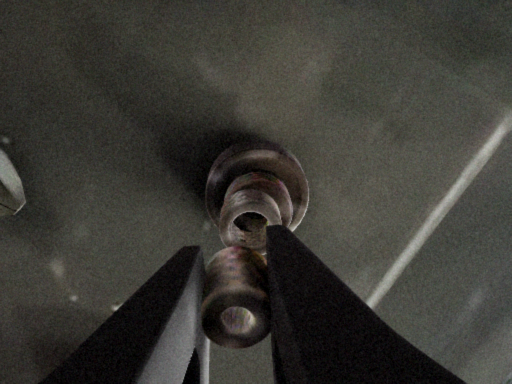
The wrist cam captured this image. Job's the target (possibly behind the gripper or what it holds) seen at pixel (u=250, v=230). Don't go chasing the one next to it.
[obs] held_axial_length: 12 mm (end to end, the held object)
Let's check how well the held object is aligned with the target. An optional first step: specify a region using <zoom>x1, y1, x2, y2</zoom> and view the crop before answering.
<zoom>130, 80, 430, 380</zoom>
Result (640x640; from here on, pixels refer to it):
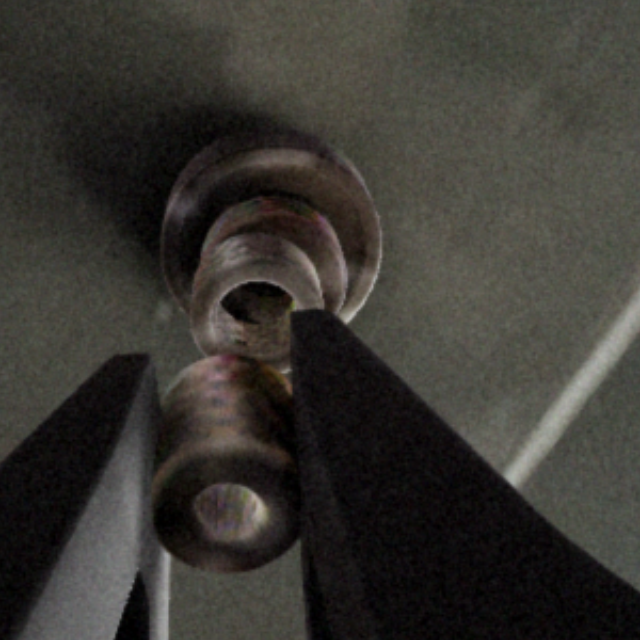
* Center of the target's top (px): (257, 322)
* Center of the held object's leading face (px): (230, 410)
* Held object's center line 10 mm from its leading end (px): (229, 492)
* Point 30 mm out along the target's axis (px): (266, 487)
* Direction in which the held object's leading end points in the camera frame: [-0.03, -0.39, 0.92]
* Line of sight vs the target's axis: 28°
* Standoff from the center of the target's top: 30.0 mm
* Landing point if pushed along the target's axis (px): (231, 262)
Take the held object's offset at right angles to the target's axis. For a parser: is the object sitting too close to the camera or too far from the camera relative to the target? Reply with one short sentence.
It is too close to the camera.
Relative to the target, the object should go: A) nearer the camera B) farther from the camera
B
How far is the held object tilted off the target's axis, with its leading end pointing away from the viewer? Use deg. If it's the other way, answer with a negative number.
-1
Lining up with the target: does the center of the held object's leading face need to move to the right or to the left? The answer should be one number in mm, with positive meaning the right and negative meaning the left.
2.8
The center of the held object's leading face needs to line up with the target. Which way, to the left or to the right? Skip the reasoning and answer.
Right
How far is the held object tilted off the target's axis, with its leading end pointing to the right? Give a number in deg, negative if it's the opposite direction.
0
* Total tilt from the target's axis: 1°
